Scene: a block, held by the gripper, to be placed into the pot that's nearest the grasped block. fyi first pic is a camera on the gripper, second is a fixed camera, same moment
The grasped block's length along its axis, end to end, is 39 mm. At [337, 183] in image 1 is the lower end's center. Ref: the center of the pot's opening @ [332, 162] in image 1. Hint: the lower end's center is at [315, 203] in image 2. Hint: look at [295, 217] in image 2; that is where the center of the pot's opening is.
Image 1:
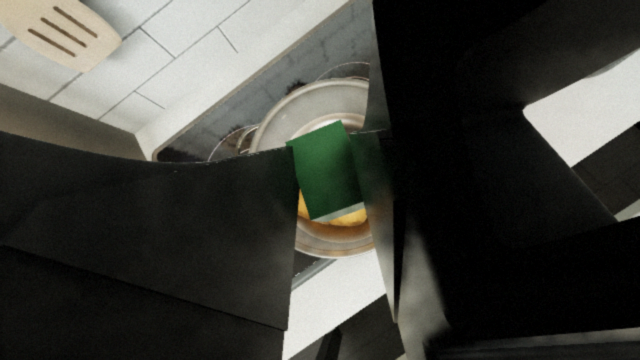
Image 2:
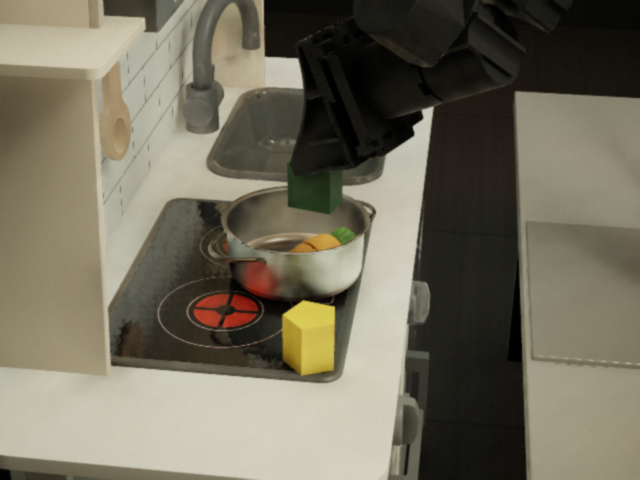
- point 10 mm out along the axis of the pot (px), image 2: [295, 206]
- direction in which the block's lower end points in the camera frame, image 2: [0.01, 0.88, 0.47]
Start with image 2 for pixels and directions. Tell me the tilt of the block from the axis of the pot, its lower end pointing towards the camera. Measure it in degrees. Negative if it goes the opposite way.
0
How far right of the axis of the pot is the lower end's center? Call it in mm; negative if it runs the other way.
+15.9
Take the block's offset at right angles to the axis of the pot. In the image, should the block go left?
Yes
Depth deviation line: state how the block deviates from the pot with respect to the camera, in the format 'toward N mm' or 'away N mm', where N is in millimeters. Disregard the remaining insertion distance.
toward 7.4 mm
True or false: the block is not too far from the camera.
True
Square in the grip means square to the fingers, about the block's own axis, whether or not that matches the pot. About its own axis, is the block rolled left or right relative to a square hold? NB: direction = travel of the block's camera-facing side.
right
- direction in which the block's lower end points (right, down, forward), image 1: [0.19, 0.18, 0.96]
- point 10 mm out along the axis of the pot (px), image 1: [329, 159]
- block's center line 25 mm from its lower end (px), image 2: [315, 175]
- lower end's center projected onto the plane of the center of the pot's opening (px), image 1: [340, 187]
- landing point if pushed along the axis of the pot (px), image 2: [315, 221]
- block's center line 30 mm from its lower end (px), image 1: [329, 173]
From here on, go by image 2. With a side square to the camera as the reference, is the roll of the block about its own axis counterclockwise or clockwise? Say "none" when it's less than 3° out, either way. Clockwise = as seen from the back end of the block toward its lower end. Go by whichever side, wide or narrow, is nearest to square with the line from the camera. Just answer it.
clockwise
